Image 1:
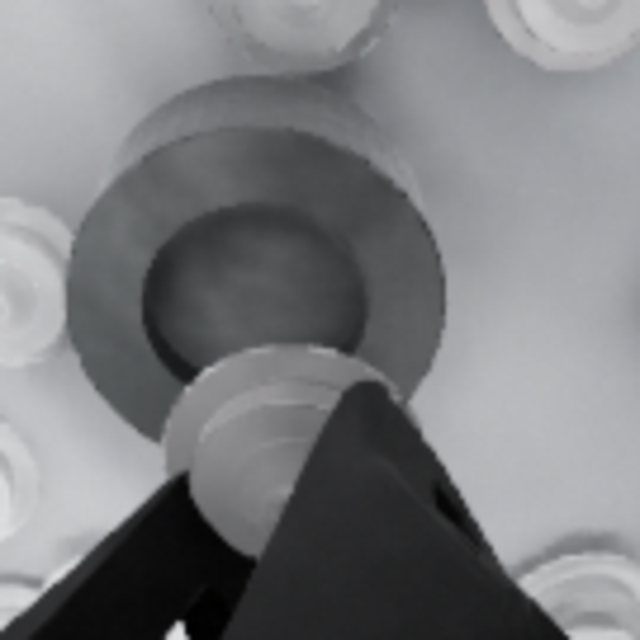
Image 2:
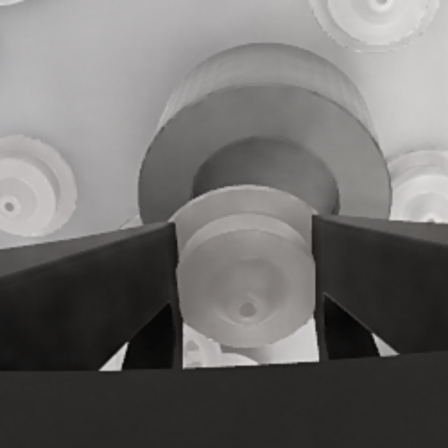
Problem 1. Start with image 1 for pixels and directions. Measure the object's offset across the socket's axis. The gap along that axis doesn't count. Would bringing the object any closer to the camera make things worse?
No

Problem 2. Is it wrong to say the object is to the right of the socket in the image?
No

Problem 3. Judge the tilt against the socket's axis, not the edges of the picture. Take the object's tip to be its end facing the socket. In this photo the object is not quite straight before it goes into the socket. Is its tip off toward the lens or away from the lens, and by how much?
Toward the lens, 2°

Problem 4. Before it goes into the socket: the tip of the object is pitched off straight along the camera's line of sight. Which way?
Toward the lens

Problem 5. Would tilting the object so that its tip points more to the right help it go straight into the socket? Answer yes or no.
no
